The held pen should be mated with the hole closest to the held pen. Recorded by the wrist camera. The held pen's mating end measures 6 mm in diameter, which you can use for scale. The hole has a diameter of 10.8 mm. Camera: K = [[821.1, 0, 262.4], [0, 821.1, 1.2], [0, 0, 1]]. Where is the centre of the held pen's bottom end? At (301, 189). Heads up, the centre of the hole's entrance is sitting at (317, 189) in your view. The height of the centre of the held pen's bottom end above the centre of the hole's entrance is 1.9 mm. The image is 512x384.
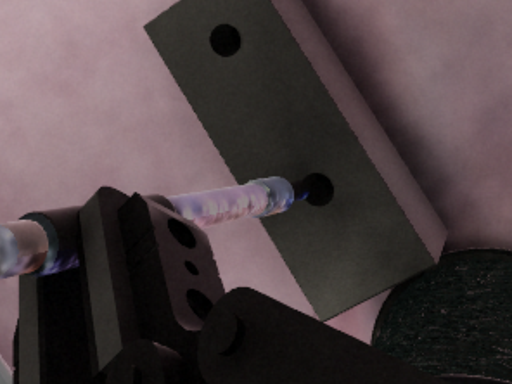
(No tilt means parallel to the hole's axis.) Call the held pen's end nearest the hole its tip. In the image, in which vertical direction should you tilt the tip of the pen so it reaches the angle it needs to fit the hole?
Up
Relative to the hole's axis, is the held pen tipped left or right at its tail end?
Left
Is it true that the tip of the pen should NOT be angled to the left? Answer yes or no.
no
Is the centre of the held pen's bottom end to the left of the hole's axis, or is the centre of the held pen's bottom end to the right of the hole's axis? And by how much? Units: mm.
4.6 mm left
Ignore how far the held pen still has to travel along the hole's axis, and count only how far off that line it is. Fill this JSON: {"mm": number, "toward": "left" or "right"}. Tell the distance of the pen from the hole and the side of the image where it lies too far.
{"mm": 4.6, "toward": "left"}
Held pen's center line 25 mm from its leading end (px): (271, 195)
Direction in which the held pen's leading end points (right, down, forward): [0.39, 0.14, 0.91]
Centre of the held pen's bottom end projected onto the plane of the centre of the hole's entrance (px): (303, 187)
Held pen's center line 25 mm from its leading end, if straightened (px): (276, 214)
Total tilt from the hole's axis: 13°
